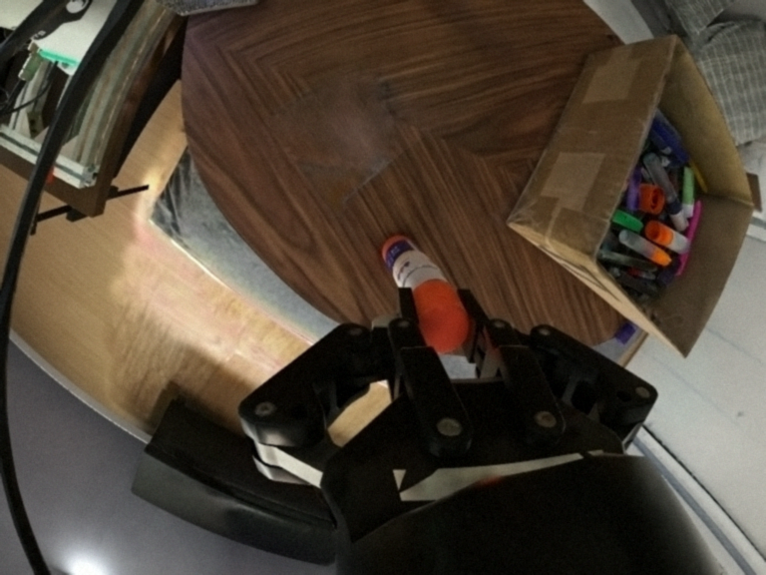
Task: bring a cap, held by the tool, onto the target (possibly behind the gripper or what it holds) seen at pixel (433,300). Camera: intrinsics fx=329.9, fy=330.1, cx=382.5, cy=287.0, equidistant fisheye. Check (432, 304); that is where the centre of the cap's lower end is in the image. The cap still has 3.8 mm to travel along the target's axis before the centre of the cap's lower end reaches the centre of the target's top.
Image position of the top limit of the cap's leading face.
(434, 280)
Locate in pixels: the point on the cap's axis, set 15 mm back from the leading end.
(438, 318)
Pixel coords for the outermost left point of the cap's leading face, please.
(407, 304)
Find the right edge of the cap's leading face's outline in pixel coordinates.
(458, 303)
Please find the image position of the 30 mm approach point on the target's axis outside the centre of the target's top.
(452, 326)
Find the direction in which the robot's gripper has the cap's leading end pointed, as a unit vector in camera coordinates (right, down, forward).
[-0.04, -0.42, 0.91]
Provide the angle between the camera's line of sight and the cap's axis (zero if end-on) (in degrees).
30
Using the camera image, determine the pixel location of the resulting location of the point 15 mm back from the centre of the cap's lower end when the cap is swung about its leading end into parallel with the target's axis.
(441, 317)
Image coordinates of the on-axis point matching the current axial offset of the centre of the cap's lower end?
(436, 302)
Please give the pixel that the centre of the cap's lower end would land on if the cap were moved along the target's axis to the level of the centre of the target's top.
(430, 301)
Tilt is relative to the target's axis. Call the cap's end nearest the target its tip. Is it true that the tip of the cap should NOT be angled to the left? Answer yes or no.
no
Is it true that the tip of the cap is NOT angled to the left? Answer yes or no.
yes
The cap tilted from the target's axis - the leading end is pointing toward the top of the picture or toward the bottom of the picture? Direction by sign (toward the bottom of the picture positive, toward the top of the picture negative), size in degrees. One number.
-3
